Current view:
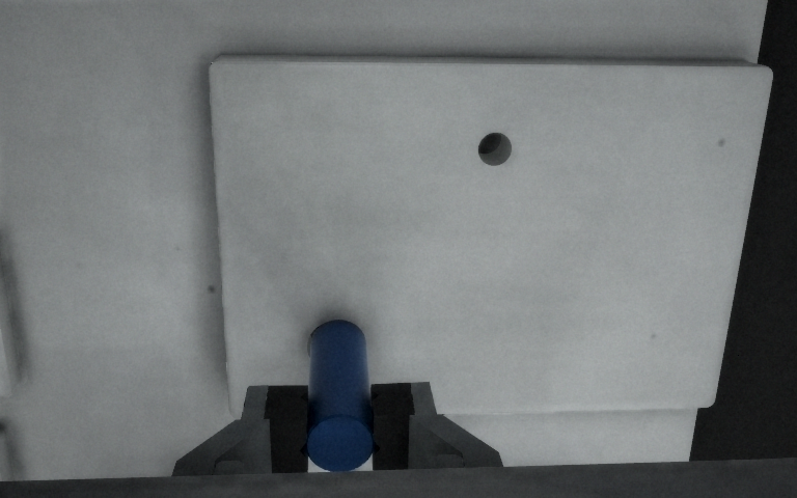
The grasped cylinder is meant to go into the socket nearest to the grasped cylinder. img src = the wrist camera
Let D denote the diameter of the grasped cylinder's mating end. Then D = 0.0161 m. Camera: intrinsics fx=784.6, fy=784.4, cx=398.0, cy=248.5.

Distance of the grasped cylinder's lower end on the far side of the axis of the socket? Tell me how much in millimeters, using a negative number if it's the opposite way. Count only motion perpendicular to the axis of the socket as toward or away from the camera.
-2
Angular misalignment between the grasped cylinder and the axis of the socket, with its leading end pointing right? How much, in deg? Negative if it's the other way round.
0
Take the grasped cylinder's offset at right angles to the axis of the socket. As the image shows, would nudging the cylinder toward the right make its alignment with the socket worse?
Yes
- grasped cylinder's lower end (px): (338, 343)
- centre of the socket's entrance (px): (336, 347)
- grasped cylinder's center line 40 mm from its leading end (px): (339, 419)
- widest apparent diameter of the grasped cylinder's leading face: 55 px
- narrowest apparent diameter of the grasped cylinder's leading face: 49 px
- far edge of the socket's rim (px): (336, 372)
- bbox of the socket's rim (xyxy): [307, 321, 364, 372]
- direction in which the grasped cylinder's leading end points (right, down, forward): [-0.07, -0.35, 0.93]
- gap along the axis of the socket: 1 mm
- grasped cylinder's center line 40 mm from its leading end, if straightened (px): (339, 418)
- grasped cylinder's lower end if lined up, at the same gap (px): (336, 349)
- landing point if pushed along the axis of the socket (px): (338, 341)
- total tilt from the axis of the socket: 0 deg
